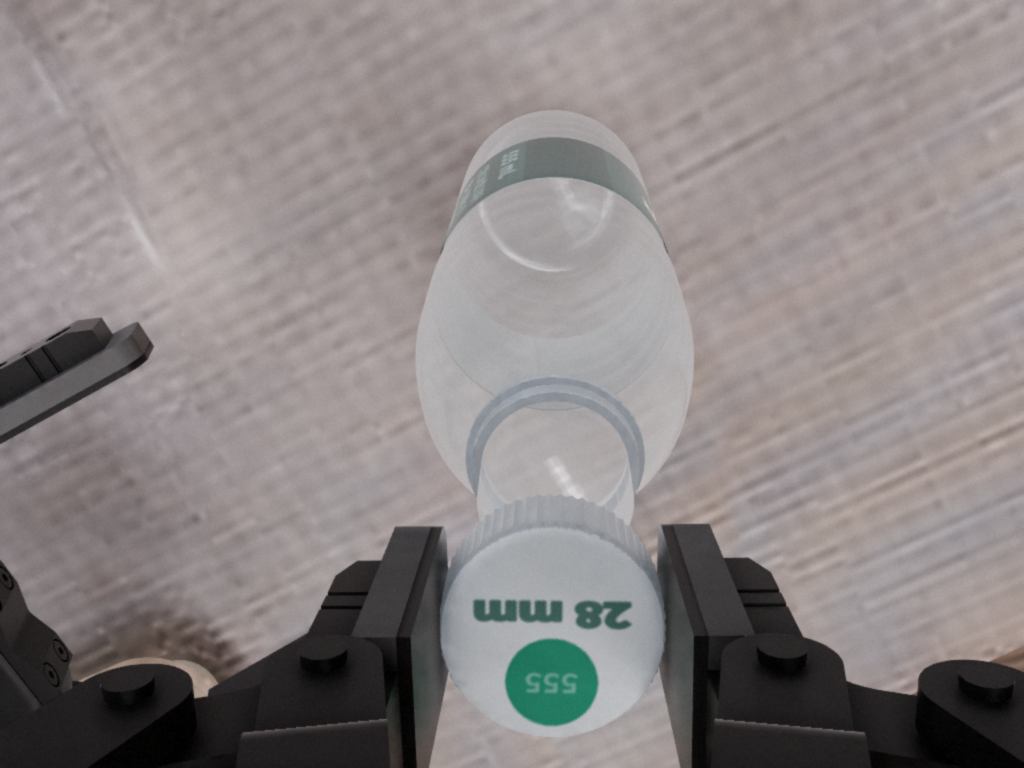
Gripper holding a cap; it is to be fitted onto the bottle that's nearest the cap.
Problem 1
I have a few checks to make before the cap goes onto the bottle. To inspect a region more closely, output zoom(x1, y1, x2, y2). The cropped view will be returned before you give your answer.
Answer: zoom(320, 368, 720, 768)
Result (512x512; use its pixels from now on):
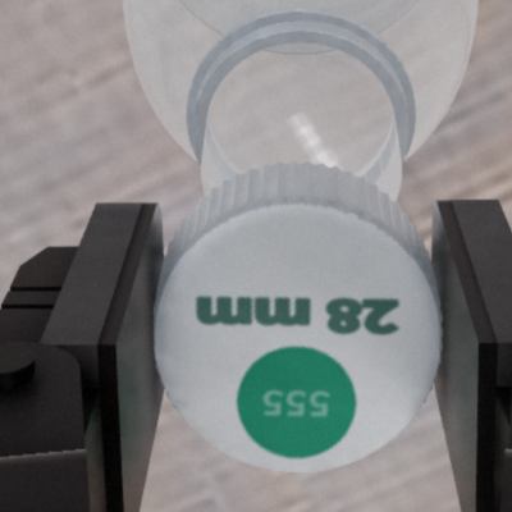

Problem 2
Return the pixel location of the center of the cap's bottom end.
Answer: [296, 293]

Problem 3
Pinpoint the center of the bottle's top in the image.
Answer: [301, 172]

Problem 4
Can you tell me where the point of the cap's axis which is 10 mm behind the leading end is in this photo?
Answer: [297, 326]

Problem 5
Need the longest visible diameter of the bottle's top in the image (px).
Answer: 202

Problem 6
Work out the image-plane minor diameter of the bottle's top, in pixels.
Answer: 180

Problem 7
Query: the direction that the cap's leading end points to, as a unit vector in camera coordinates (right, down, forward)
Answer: [0.03, -0.16, 0.99]

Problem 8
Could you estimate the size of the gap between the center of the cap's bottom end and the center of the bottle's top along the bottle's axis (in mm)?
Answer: 26.6

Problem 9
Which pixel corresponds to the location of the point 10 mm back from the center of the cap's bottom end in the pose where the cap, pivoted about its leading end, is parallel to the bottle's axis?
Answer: [297, 344]

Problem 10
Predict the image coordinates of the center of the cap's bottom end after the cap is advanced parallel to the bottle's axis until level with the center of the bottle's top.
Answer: [295, 184]

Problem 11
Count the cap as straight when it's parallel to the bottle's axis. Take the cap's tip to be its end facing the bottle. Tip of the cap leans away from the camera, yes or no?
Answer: Yes

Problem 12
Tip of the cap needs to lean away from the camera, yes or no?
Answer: No

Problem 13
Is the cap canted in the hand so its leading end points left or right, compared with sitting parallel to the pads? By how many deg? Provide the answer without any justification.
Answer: 0.2° left

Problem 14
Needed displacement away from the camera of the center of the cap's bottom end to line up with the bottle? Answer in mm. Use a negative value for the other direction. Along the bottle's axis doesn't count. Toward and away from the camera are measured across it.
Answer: -1.6

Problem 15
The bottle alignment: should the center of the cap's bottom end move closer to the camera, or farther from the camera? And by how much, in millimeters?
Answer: 1.6 mm closer
